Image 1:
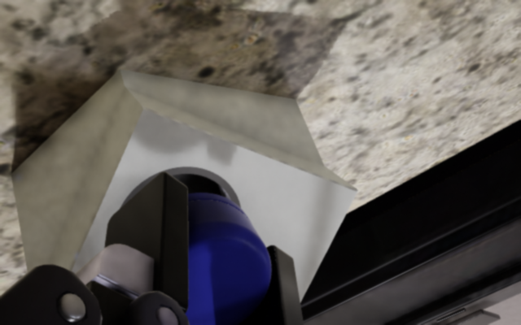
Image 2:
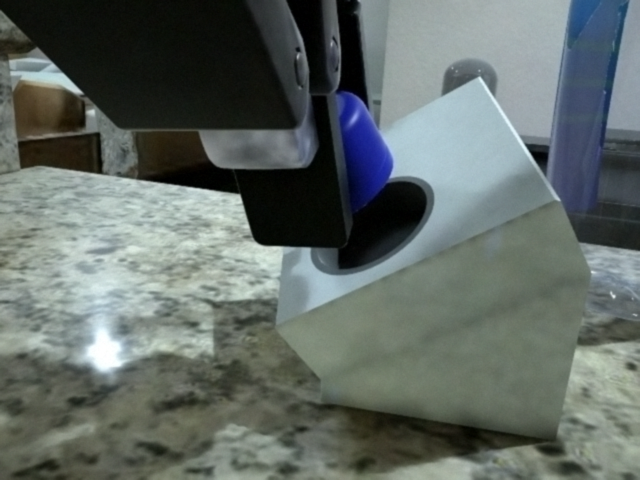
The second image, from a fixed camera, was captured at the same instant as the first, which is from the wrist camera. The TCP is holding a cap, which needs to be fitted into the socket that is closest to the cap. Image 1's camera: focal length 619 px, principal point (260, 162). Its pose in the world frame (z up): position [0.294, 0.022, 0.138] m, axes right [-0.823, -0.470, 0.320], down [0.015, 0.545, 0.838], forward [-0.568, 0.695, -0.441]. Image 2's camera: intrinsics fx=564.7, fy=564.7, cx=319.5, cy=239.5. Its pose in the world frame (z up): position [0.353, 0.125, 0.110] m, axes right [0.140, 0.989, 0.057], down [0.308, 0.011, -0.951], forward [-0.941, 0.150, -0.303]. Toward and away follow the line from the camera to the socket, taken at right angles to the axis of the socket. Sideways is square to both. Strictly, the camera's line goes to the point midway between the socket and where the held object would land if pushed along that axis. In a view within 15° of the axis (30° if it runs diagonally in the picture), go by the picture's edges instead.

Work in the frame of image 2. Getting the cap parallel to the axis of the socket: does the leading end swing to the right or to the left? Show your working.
Leading end at (335, 185)
10 mm back along its center line: (316, 153)
If it were straight, that would be at (313, 153)
The difference has a component of 2.6 px to the right
At about 4.27 px/mm, that's 2.6 / 4.27 = 0.6 mm
Its rear end leans asin(0.6 / 10) = 3° that way, so its leading end points to the left
Answer: Right
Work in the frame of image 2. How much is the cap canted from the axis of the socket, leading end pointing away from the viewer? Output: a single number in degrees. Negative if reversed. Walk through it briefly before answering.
If it were straight, the cap would be seen about 64° from end-on
It's seen about 61° from end-on
Its rear end leans 64 - 61 = 3° toward the viewer, so its leading end points away from the viewer
Answer: +3
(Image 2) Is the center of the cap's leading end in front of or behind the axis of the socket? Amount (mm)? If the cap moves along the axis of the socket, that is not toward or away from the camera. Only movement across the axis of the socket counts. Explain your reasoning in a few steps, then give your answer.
Image 2: leading end at (335, 185), socket at (369, 222)
Image 1: leading end at (194, 246), socket at (180, 228)
Let g be the gap along the axis, d the offset away from image 2's camera, and s the offset to the right in image 2
s ≈ -1.8 mm
In image 2 it looks 12.2 mm out along the axis: 0.86 g + 0.52 d = 12.2
In image 1 it looks 0.4 mm across the axis (right is positive): 0.78 d - 0.62 s = 0.4
Solving: g = 14.7 mm, d = -0.9 mm
Answer: In front, 0.9 mm
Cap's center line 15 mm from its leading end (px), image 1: (208, 279)
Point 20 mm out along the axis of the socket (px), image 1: (202, 262)
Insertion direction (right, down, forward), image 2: [0.52, 0.70, 0.49]
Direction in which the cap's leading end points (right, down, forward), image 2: [0.46, 0.70, 0.55]
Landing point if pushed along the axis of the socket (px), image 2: (364, 228)
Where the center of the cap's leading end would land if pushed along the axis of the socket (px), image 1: (178, 222)
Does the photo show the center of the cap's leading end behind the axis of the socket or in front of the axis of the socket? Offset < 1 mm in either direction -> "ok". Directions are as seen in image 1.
In front
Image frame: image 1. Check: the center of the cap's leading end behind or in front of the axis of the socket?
In front
